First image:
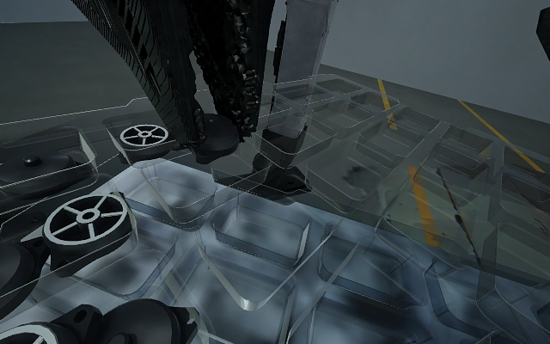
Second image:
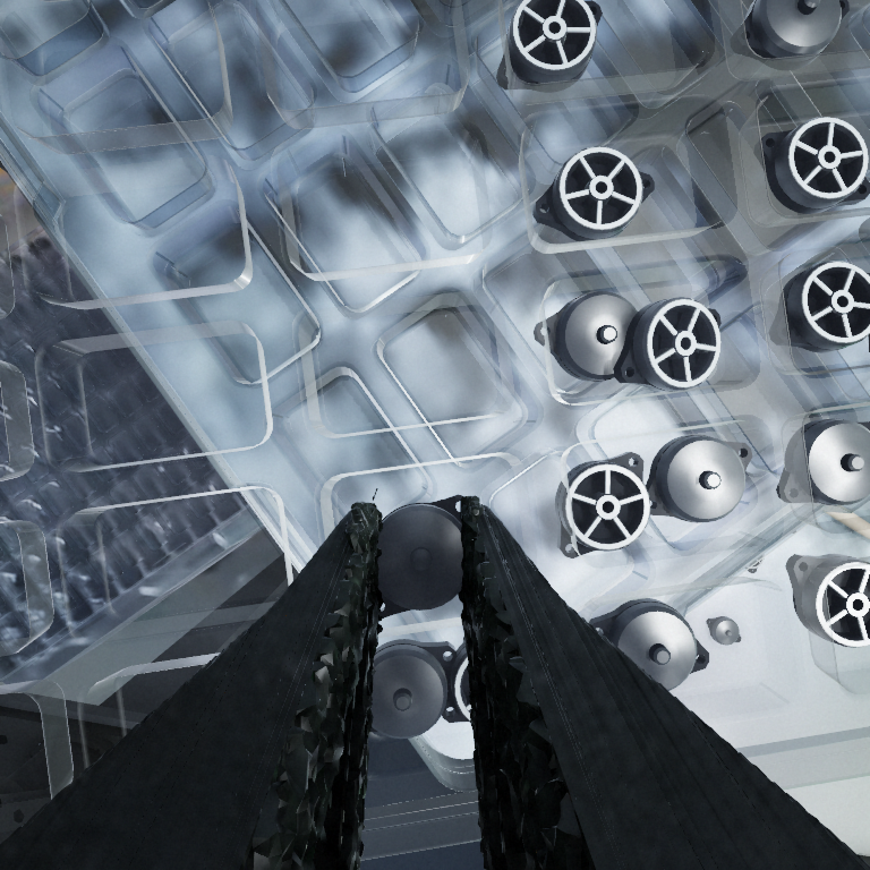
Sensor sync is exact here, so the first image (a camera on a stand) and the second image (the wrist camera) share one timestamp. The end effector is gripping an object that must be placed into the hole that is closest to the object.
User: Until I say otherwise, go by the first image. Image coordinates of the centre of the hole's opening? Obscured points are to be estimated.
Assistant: (212, 162)
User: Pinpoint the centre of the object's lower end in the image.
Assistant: (212, 140)
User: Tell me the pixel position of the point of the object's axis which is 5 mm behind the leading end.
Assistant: (212, 128)
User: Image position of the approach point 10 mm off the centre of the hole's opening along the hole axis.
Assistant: (212, 138)
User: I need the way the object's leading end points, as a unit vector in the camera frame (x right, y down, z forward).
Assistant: [-0.22, 0.72, 0.66]
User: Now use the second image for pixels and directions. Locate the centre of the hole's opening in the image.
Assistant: (429, 528)
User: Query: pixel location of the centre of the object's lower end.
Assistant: (420, 554)
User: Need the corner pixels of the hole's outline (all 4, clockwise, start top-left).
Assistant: (314, 476), (524, 447), (542, 579), (332, 610)
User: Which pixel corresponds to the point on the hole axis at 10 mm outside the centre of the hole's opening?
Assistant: (431, 536)
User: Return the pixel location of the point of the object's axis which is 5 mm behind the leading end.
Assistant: (420, 557)
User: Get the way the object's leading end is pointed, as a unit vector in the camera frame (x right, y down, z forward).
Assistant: [-0.04, 0.10, 0.99]
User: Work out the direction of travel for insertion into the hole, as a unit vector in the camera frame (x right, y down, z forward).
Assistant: [-0.04, 0.02, 1.00]
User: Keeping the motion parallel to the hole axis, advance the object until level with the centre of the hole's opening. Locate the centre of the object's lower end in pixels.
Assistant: (419, 547)
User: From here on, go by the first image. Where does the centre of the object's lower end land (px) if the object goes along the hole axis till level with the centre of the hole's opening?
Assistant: (212, 155)
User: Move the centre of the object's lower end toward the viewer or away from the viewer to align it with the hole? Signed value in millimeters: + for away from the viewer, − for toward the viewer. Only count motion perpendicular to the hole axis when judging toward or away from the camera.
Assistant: -4.2
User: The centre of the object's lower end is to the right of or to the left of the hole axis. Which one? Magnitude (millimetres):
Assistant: 0.0 mm
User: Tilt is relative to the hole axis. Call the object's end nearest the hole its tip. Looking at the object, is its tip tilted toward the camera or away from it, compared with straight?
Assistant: away
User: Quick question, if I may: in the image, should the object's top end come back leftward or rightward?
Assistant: It should come back 2° leftward.
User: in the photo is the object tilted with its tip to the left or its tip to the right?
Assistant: left
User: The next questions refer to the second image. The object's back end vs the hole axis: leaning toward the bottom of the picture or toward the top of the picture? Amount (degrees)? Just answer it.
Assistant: Up, 5 degrees
